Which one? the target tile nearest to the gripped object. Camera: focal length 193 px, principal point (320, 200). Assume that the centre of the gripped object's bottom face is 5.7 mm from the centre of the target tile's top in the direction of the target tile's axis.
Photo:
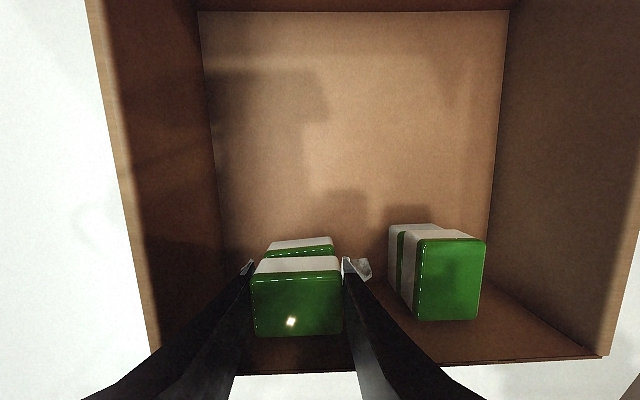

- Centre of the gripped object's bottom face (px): (300, 281)
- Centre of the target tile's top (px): (301, 276)
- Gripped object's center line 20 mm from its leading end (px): (297, 306)
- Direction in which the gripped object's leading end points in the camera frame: [-0.02, -0.20, 0.98]
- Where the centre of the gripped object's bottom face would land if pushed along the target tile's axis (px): (301, 275)

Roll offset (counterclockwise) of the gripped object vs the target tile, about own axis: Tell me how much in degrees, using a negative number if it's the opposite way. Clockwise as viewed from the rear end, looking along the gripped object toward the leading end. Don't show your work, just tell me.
-3.5

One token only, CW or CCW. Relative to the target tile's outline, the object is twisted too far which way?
CW

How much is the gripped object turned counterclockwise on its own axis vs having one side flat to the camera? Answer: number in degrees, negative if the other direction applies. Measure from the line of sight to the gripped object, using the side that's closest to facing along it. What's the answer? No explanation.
9.2

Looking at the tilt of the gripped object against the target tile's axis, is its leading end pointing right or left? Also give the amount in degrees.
Left, 0.4 degrees
